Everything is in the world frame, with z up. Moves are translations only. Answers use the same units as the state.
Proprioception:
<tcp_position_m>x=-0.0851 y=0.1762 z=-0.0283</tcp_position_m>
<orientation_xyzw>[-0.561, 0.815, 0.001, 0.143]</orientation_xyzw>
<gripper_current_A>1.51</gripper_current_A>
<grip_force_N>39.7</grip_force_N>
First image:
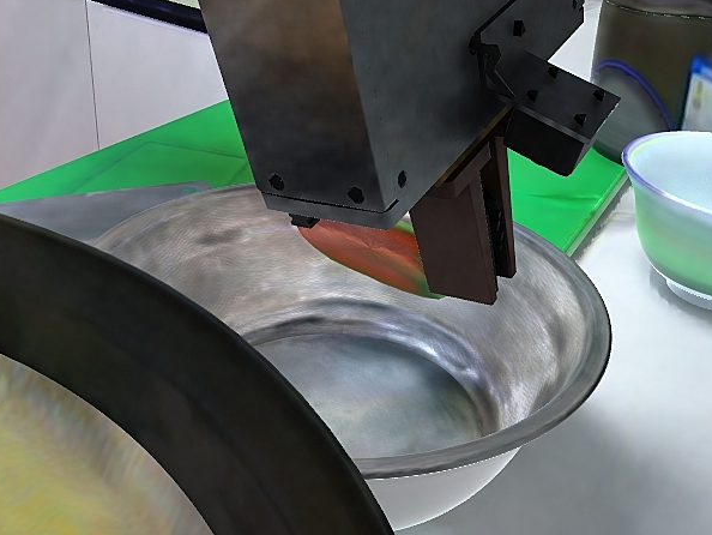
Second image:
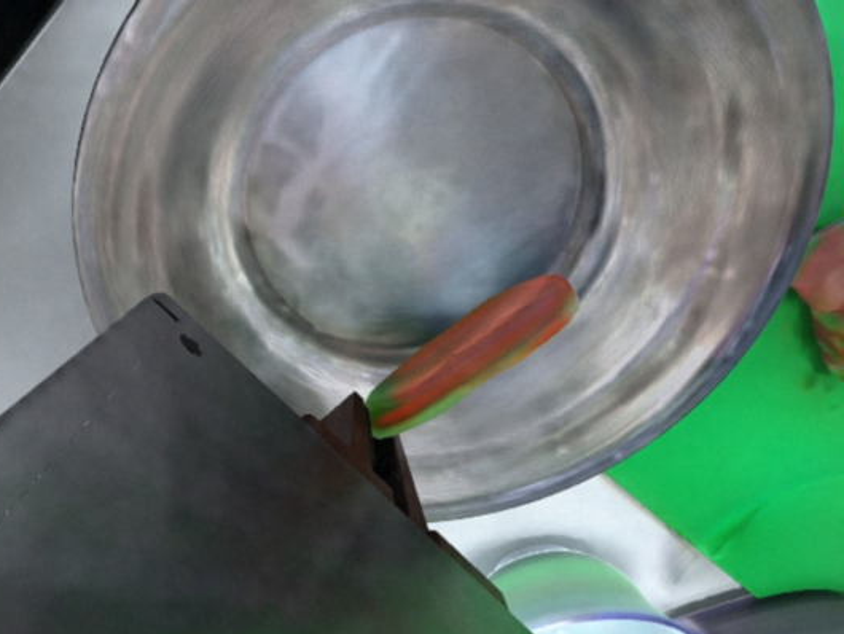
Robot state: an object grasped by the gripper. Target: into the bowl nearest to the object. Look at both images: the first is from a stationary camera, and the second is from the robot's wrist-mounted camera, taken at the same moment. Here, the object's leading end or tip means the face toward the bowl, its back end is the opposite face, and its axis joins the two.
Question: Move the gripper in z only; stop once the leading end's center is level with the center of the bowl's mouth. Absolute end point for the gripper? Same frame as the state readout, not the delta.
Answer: x=-0.0851 y=0.1762 z=-0.0324
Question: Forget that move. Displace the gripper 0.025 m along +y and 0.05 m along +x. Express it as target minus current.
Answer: x=0.0500 y=0.0250 z=0.0000
